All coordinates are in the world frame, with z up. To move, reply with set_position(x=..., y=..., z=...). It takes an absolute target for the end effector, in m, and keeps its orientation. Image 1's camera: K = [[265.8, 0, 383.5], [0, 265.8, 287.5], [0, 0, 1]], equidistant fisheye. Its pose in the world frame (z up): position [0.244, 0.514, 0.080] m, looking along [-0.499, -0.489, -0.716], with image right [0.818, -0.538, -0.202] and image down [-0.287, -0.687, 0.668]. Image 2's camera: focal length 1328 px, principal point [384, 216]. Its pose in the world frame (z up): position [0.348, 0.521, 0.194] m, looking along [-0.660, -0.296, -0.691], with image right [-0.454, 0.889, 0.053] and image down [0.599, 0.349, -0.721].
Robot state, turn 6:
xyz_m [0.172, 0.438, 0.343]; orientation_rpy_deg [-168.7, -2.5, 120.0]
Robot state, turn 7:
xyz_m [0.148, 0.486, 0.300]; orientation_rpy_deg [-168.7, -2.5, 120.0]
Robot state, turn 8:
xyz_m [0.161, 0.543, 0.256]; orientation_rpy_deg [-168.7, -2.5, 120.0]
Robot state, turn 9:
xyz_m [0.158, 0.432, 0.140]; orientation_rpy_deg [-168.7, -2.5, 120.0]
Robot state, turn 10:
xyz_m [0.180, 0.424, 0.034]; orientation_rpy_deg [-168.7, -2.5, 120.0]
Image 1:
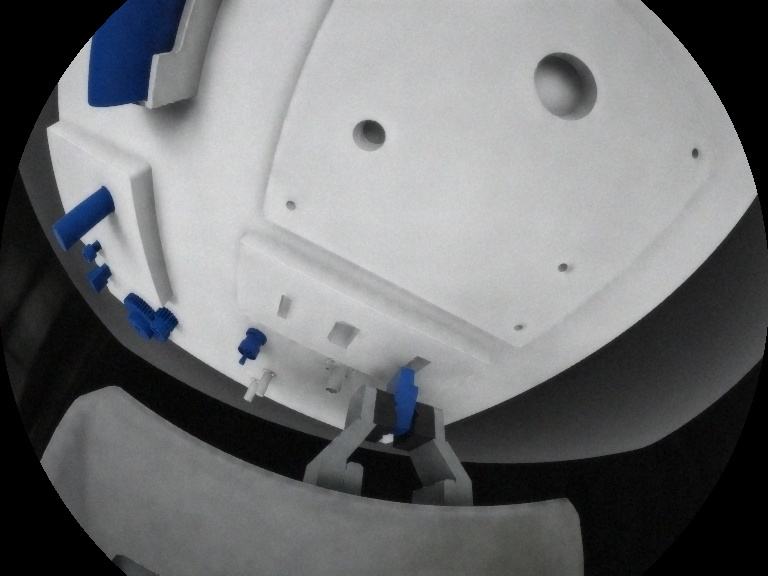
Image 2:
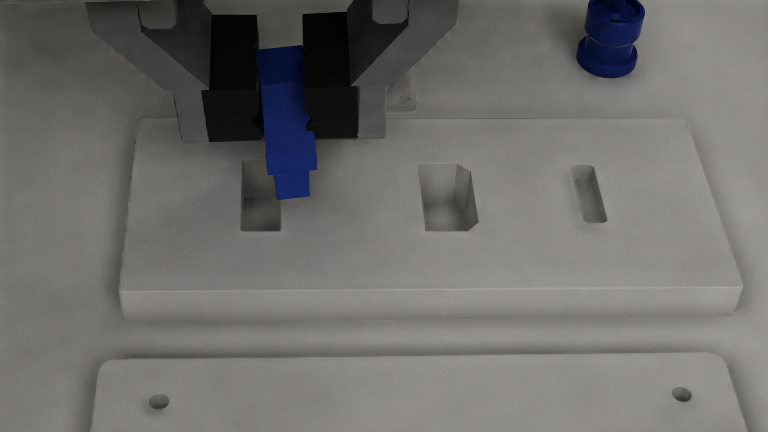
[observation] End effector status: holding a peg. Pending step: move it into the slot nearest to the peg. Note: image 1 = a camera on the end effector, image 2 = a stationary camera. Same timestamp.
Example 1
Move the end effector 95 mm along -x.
set_position(x=0.085, y=0.424, z=0.034)
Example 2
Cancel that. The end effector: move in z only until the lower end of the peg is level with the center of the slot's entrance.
set_position(x=0.180, y=0.424, z=0.026)
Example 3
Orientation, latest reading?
[-168.7, -2.5, 120.0]
